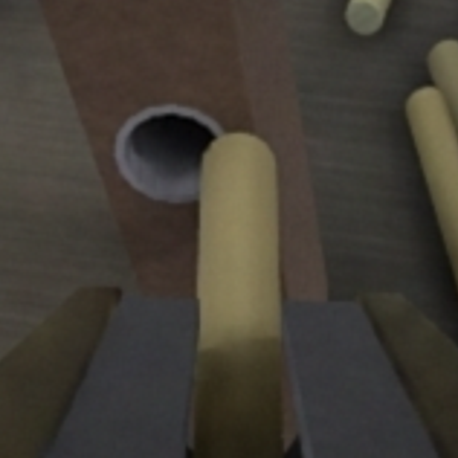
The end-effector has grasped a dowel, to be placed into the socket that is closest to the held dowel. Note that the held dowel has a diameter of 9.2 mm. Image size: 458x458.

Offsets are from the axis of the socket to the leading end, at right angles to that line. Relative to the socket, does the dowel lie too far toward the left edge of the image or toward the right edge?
It lies too far toward the right edge.

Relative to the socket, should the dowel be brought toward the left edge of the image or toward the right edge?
It should be brought toward the left edge.

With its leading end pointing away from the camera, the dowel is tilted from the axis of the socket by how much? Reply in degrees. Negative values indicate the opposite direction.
7

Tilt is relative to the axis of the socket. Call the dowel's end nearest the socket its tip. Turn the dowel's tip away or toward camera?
toward

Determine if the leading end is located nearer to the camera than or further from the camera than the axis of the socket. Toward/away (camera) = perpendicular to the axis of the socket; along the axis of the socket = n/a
Nearer

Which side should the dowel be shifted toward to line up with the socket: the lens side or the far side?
the far side

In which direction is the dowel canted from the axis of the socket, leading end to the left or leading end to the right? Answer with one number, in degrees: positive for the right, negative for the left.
0
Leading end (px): [239, 164]
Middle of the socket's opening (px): [174, 155]
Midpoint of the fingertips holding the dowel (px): [239, 401]
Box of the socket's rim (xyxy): [124, 113, 223, 195]
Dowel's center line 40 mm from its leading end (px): [238, 387]
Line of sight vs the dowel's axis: 34 degrees
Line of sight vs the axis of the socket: 40 degrees
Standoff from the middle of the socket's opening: 2 mm
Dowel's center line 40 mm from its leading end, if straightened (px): [235, 417]
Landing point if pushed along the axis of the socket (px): [239, 153]
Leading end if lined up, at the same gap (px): [173, 166]
